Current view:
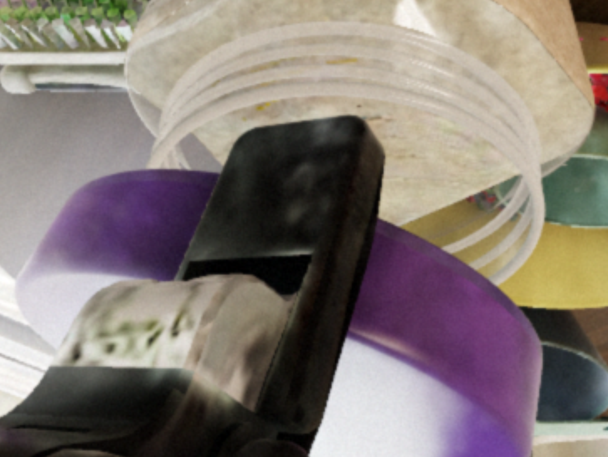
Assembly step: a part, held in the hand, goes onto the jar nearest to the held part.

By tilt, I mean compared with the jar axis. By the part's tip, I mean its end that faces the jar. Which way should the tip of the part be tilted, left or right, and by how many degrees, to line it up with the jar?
Left, 11 degrees
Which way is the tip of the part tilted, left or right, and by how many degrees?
Right, 11 degrees
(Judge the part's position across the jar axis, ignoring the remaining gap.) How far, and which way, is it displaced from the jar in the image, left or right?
7.6 mm left
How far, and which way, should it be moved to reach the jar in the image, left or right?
7.6 mm right
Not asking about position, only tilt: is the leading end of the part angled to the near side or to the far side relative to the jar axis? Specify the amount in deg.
Near side, 6°
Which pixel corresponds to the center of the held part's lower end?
[295, 307]
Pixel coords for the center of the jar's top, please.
[344, 230]
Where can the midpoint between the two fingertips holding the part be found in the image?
[429, 220]
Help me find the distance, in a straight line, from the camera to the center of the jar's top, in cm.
14.5 cm
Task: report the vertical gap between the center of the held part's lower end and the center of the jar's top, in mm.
17.6 mm
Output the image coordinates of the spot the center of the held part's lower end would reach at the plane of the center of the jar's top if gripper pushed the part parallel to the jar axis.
[309, 227]
